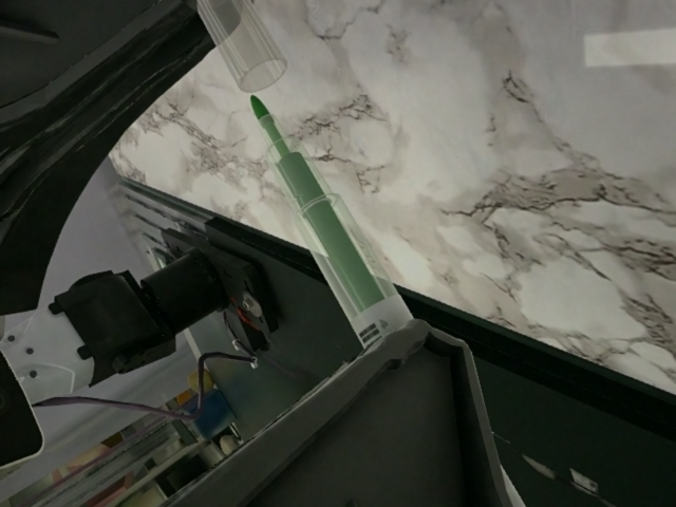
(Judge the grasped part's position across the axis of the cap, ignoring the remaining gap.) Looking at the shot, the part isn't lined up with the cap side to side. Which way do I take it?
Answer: Right
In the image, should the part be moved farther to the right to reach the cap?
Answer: Yes
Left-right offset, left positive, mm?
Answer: 3.9 mm
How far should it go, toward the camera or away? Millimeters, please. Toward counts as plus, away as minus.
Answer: +3.2 mm
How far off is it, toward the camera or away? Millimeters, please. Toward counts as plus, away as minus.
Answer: -3.2 mm
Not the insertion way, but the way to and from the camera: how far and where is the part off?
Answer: 3.2 mm too far from the camera
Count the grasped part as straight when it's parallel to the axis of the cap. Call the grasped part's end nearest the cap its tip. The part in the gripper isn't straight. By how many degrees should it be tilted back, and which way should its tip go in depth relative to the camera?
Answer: 6.6°, tip toward the camera
